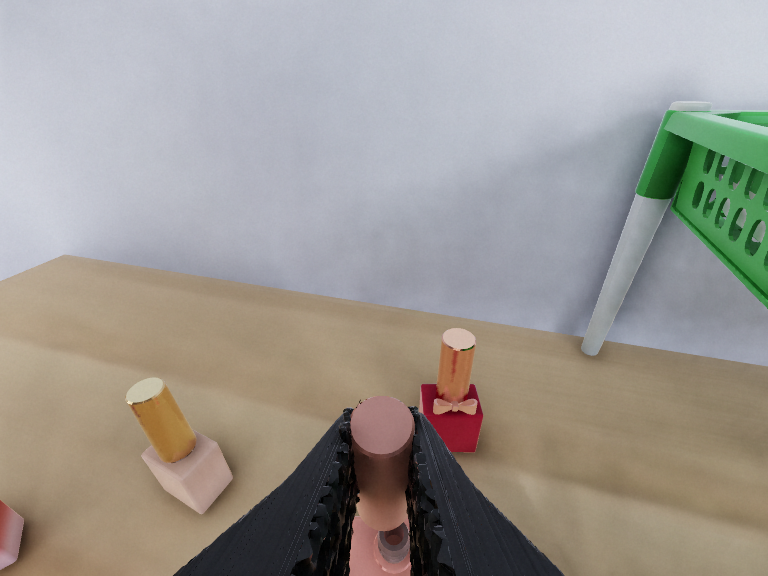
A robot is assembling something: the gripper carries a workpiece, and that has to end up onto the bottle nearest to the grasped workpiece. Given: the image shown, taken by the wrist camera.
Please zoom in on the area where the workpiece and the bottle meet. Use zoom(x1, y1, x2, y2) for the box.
zoom(260, 366, 470, 576)
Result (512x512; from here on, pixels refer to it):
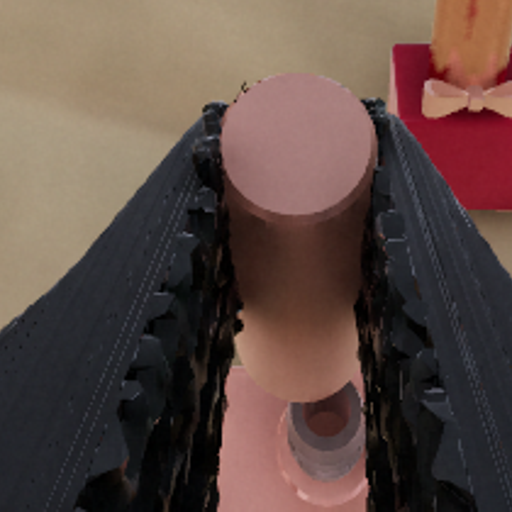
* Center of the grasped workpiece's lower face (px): (301, 322)
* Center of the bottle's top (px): (326, 408)
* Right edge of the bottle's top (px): (363, 408)
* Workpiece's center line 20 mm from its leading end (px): (299, 252)
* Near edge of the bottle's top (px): (327, 453)
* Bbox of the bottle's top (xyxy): [289, 368, 362, 452]
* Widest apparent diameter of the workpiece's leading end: 151 px
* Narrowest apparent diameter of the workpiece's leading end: 135 px
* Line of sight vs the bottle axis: 21 deg
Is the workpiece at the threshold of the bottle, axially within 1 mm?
No
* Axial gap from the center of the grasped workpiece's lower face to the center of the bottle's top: 20.5 mm
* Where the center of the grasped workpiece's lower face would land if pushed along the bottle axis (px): (304, 396)
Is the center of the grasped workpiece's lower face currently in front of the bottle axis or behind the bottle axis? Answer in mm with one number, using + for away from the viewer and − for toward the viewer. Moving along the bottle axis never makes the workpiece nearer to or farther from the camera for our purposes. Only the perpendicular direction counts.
1.6
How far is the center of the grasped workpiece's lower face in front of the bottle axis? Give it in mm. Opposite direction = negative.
-1.6
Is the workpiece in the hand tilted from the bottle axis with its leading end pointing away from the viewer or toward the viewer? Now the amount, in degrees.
6 deg away
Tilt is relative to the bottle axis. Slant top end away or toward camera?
away
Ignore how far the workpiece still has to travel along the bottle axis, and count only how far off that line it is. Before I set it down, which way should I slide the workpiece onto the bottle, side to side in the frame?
Right
